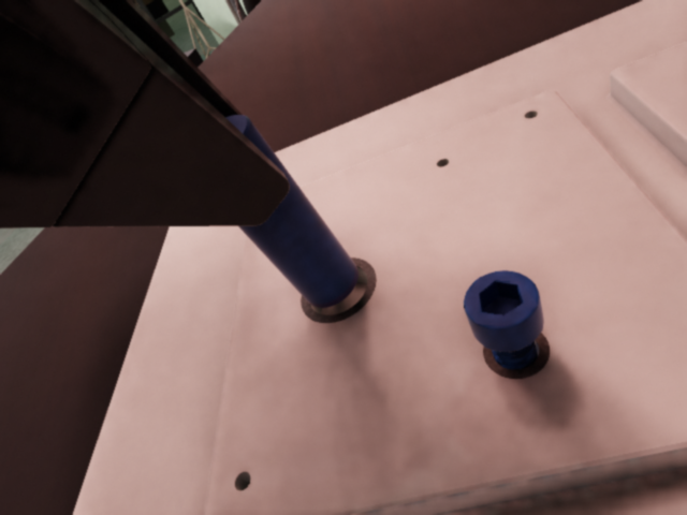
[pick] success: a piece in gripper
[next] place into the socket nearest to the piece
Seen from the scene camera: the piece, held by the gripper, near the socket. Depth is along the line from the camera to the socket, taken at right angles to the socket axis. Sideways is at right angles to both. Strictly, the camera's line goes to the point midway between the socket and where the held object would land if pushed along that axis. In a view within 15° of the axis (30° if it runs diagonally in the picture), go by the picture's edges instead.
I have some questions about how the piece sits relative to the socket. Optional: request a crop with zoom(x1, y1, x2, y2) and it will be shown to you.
zoom(220, 150, 430, 360)
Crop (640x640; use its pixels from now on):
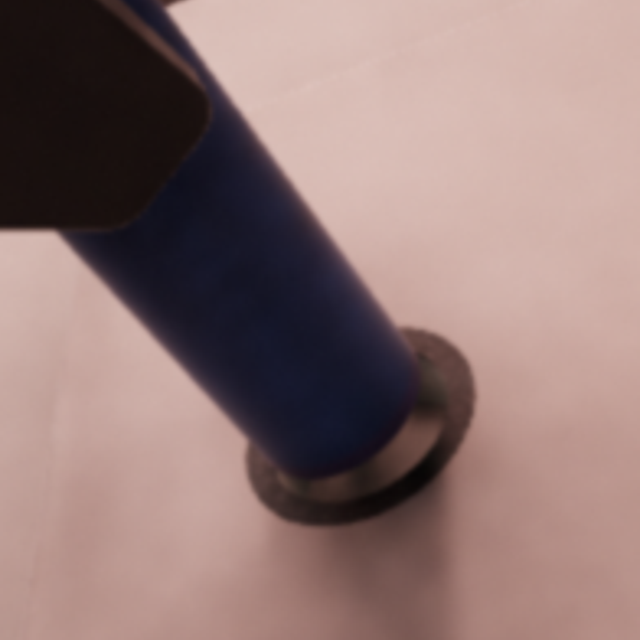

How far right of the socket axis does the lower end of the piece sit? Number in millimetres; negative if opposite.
0

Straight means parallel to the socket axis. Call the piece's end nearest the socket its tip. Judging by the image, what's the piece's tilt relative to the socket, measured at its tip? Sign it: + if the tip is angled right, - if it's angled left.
4°

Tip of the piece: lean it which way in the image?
Left

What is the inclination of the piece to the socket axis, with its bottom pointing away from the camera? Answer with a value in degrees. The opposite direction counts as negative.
+1

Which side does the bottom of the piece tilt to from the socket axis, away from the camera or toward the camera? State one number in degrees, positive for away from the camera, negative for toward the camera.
+1

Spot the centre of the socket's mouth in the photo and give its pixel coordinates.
x=357, y=421

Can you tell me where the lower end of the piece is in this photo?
x=340, y=404

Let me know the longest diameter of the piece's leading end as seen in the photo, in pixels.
183

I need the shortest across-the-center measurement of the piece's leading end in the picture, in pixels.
126

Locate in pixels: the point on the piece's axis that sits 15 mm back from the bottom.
x=253, y=298

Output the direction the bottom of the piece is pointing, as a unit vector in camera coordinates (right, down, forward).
[0.45, 0.60, 0.66]

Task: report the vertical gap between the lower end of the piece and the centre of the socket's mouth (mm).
3

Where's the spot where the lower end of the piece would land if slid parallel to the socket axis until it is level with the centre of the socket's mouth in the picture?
x=354, y=425

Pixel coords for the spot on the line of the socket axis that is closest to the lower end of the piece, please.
x=343, y=400
